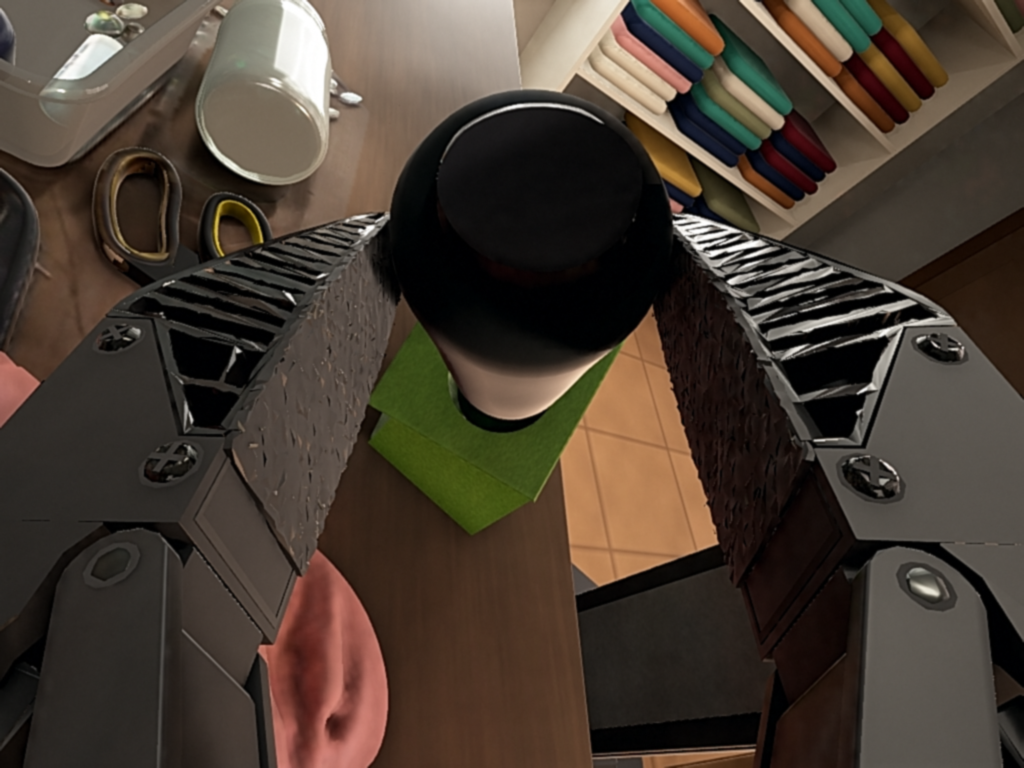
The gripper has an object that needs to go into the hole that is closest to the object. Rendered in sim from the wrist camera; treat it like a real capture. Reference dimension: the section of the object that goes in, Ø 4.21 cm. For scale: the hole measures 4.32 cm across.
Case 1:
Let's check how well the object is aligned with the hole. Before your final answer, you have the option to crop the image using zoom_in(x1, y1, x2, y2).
zoom_in(310, 180, 680, 550)
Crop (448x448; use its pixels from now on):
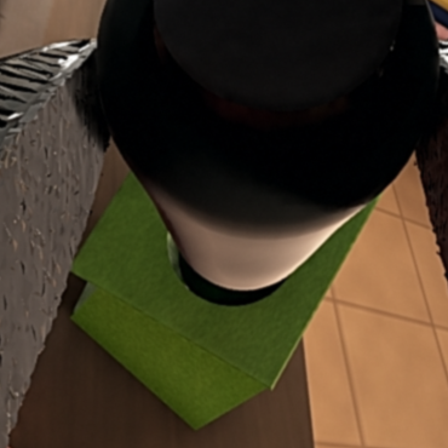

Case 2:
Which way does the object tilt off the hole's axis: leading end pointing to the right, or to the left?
Left

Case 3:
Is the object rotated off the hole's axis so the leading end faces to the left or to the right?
Left

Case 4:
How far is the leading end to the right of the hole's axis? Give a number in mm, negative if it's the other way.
+3.0

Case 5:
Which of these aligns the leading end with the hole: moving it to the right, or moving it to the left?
Left

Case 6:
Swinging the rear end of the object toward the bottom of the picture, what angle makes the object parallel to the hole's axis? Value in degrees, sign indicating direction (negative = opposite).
+1
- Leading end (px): (241, 232)
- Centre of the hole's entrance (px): (233, 240)
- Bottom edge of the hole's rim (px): (232, 306)
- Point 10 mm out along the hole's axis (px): (231, 233)
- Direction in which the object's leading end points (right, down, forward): [-0.04, 0.19, 0.98]

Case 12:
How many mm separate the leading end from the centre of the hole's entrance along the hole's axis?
Unclear when looking along the axis: probably 0 to 17 mm. A look from the side would settle it.
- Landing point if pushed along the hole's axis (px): (242, 237)
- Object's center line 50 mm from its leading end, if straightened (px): (236, 191)
